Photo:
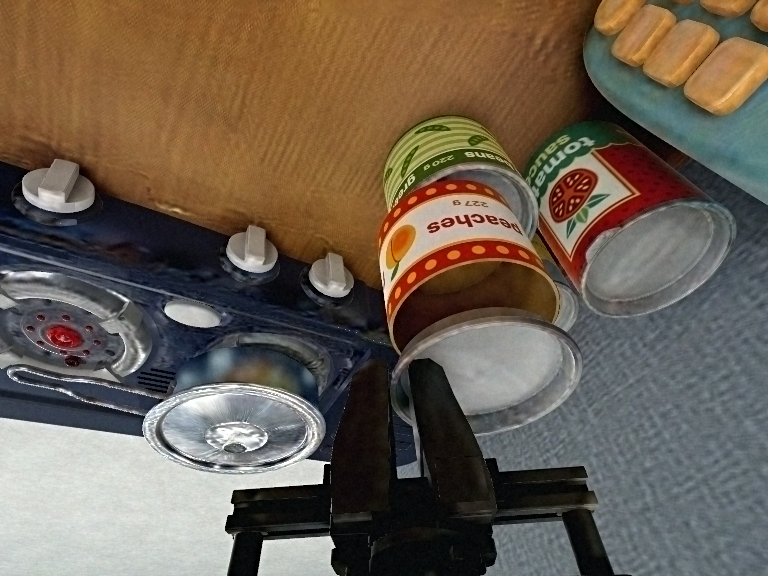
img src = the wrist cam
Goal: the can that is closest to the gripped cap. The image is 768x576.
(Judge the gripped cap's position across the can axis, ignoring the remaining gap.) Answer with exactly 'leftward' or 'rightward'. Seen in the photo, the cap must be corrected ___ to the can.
rightward
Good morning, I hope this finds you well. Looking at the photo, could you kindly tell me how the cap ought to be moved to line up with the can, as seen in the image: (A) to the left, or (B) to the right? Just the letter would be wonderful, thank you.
B
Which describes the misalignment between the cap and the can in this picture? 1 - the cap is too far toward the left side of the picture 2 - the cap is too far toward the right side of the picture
1
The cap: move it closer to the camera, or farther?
Closer
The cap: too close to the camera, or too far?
Too far
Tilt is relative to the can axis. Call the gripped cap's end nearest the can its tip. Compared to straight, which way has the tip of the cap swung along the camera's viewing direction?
Away from the camera
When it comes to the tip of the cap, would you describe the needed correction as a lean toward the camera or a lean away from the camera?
Toward
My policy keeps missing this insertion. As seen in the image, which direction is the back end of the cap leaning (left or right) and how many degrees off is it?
Left, 2 degrees
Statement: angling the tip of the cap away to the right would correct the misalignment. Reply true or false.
false
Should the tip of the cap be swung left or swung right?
It should be swung left.
